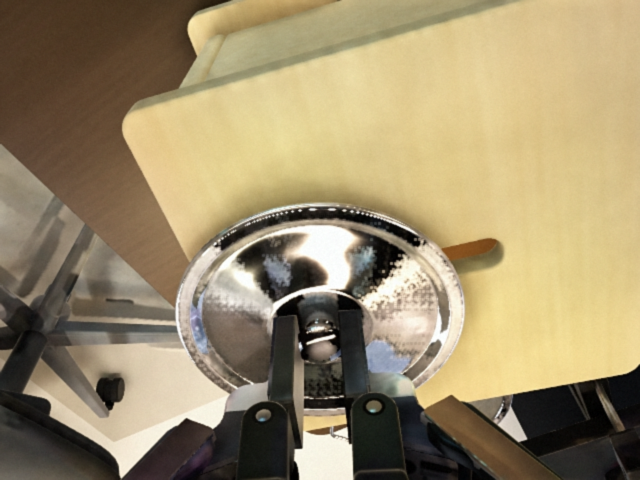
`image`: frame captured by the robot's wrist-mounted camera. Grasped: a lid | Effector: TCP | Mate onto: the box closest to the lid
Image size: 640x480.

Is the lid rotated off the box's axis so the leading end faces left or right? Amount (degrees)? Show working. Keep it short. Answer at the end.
Leading end at [320, 321]
10 mm back along its center line: [320, 342]
If it were straight, that would be at [320, 342]
The difference has a component of 0.2 px right
At about 3.04 px/mm, that's 0.2 / 3.04 = 0.1 mm
Its back end leans asin(0.1 / 10) = 1° that way, so its leading end points left
Final answer: Left, 1°

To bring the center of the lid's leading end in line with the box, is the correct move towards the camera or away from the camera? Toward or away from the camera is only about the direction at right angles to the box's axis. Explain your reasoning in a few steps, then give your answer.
Leading end at [320, 321], box at [419, 265]
Gap along the axis ≈ 7.5 mm
Pushed straight on, it lands at [320, 306]
Its miss has a component of 30.8 px away from the camera
Scale that way ≈ 2.25 px/mm
Offset = 30.8 / 2.25 = 13.7 mm
Final answer: Towards

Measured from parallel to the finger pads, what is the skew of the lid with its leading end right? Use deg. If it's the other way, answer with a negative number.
1

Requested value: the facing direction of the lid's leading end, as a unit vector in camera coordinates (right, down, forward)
[-0.01, -0.58, 0.81]

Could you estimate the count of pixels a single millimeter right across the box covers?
3.0

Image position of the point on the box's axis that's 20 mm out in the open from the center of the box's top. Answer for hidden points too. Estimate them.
[429, 305]

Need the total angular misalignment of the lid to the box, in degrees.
1°
